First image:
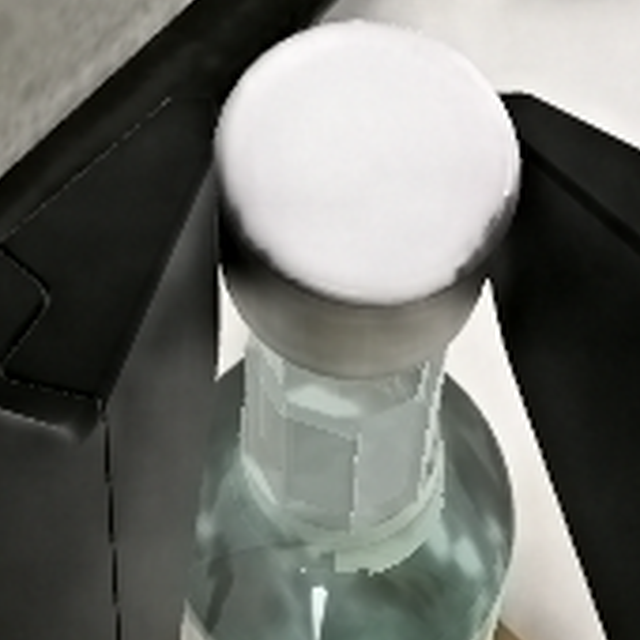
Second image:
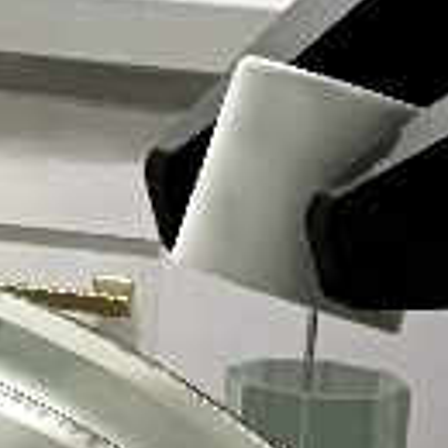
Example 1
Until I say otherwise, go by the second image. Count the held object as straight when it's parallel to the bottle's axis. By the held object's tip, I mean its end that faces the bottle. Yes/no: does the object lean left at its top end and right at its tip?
no

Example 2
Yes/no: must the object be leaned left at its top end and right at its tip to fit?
yes

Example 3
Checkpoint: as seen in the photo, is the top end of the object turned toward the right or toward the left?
right

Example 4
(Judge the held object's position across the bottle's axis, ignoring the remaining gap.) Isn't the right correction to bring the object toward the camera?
No

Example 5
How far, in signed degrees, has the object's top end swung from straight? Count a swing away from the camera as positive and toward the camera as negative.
+10°

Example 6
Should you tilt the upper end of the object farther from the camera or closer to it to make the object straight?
closer

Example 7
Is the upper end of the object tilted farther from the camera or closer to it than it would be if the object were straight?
farther

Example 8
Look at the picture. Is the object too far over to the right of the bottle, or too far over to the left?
left

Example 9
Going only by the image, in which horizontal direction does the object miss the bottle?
Leftward
